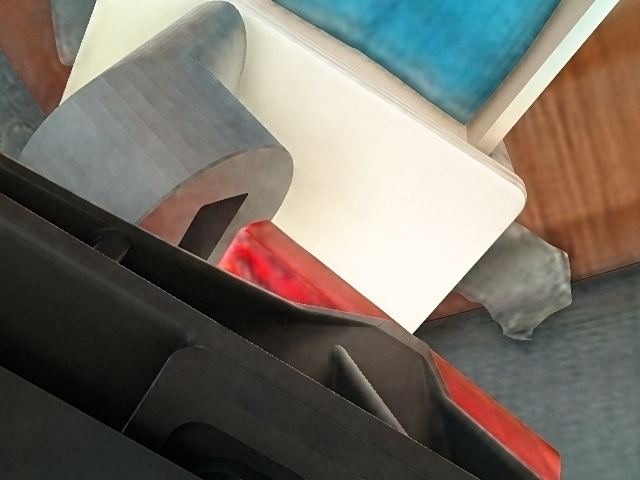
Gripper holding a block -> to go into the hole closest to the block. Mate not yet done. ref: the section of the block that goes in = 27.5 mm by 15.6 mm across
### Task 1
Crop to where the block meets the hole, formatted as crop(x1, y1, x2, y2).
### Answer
crop(120, 140, 310, 330)
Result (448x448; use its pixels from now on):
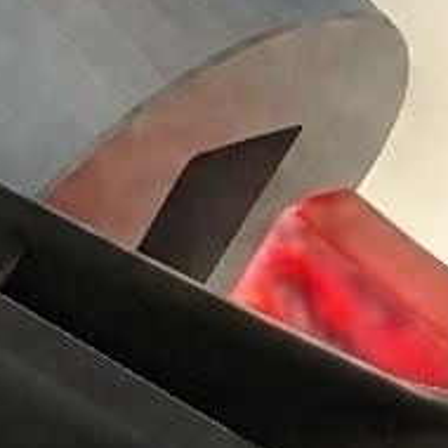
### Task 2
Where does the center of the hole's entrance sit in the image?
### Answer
(191, 237)
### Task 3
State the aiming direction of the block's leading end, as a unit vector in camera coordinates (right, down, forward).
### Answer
[-0.77, -0.61, 0.17]
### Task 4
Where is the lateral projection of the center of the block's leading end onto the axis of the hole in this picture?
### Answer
(239, 292)
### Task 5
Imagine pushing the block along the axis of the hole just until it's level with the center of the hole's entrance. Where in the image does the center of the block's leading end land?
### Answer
(199, 241)
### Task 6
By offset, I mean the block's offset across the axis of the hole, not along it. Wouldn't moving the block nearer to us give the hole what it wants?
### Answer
Yes
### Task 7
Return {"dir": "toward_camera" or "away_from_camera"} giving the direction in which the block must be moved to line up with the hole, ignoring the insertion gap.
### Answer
{"dir": "toward_camera"}
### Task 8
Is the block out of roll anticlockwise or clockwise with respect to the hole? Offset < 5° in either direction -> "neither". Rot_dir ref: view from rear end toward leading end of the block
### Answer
Clockwise
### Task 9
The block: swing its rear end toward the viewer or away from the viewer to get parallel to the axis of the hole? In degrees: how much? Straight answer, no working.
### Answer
Toward, 4°
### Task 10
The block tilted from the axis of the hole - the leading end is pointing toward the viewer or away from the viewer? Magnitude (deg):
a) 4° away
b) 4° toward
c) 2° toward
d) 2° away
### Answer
b
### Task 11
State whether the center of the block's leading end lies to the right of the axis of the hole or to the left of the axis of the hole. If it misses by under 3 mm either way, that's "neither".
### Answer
neither
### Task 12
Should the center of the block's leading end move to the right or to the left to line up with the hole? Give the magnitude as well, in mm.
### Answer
0 mm
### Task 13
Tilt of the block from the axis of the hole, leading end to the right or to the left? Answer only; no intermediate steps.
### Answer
Left
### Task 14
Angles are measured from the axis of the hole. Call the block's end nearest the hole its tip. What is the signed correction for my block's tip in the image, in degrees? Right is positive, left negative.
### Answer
8°
